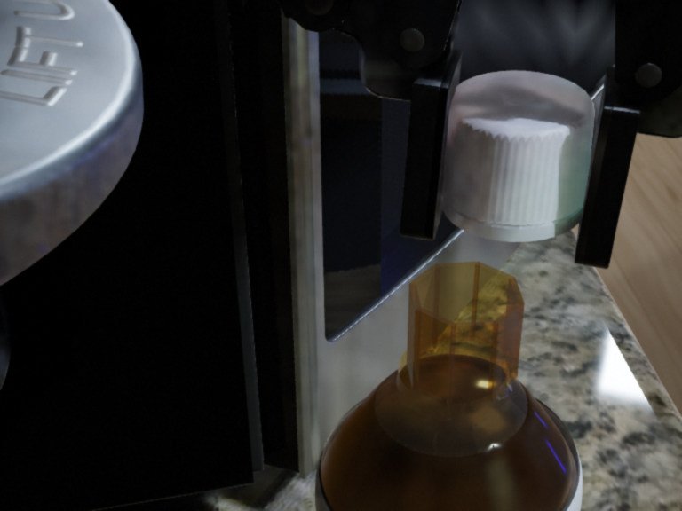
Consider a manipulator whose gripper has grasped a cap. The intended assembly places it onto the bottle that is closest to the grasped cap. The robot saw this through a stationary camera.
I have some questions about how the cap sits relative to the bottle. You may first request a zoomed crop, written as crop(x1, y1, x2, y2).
crop(300, 30, 650, 380)
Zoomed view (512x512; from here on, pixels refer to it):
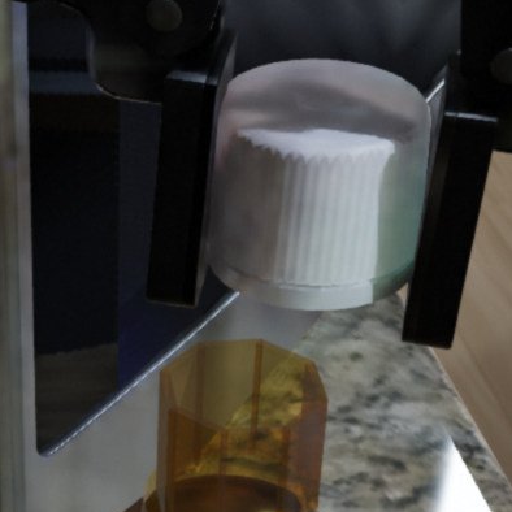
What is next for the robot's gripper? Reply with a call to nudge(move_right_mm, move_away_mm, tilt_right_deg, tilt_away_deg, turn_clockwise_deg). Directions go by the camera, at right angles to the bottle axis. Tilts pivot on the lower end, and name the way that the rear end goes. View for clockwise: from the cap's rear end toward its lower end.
nudge(-8.7, -3.2, 1, -1, 0)
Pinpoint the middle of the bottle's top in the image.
(242,384)
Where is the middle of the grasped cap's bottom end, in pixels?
(311,255)
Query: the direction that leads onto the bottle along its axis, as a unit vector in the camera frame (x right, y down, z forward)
[0.01, 0.83, 0.55]
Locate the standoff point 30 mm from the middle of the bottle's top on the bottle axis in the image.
(252,211)
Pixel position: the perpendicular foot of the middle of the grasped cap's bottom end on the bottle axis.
(249,263)
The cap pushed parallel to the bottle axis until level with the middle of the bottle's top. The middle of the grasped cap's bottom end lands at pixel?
(301,376)
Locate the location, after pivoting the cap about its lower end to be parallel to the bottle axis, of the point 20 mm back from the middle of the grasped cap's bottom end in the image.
(320,132)
